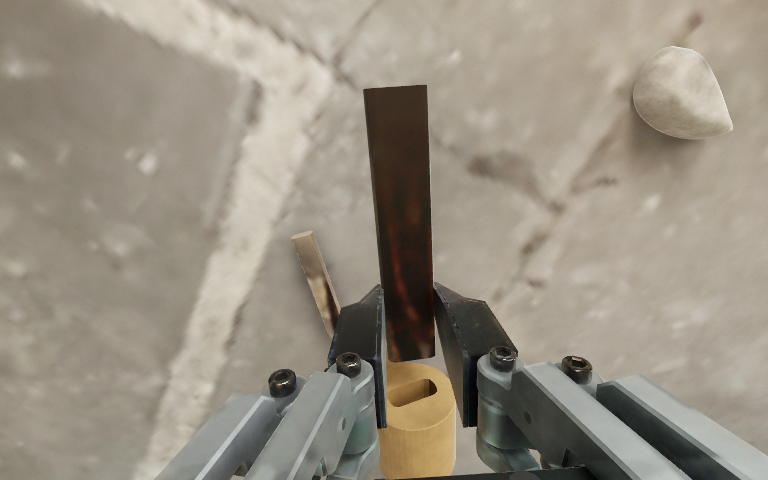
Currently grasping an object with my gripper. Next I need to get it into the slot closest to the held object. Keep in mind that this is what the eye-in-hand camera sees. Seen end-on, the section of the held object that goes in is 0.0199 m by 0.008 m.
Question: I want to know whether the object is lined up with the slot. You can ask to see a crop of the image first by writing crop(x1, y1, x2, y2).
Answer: crop(330, 170, 600, 440)
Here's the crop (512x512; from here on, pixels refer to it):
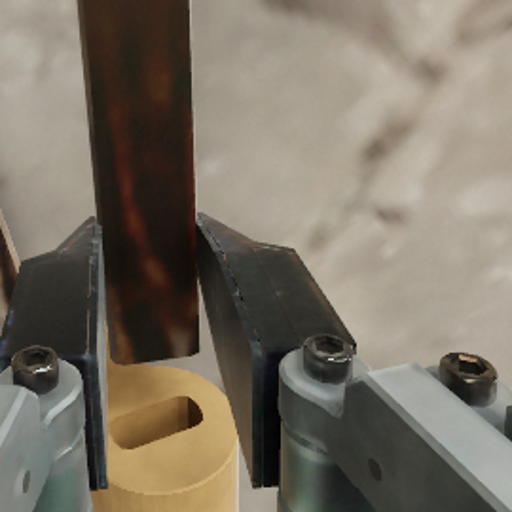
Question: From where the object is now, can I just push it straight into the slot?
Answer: No. Turn the object 13° counterclockwise, as seen from its back end. Then guide it straight in.
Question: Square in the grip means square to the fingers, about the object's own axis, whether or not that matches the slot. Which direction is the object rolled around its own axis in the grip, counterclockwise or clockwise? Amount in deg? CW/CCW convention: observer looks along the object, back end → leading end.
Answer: 7° counterclockwise
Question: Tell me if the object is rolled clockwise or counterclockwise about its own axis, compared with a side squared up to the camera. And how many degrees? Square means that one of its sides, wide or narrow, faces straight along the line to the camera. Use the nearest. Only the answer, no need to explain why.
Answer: 9° counterclockwise
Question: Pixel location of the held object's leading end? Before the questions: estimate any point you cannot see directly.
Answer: (155, 348)
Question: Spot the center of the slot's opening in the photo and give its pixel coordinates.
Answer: (156, 421)
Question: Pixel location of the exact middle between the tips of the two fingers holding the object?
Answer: (145, 225)
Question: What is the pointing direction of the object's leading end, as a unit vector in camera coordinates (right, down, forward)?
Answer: [0.08, 0.93, 0.35]
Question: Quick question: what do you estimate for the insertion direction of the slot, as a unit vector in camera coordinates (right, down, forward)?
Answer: [0.07, 0.93, 0.35]
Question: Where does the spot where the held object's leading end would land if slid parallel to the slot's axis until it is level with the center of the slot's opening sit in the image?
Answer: (158, 422)
